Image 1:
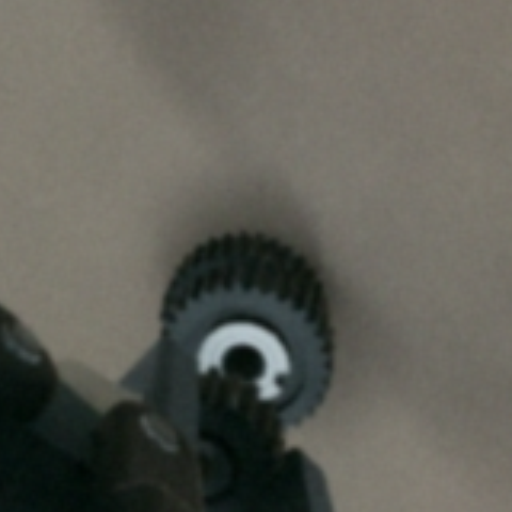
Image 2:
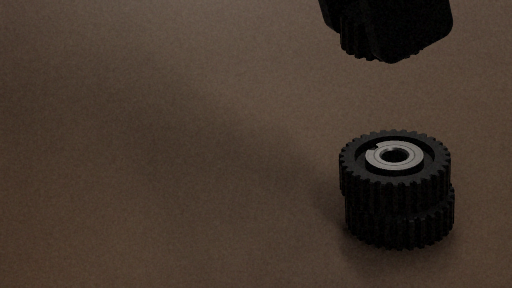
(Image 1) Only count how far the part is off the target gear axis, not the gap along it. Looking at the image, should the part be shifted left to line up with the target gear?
No

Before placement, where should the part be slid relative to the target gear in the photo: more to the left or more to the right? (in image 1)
It should be slid more to the right.

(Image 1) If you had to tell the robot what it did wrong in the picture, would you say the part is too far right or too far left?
I'd say it's too far left.

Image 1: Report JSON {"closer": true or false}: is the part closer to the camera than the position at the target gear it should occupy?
{"closer": true}

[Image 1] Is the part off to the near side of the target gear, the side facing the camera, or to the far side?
near
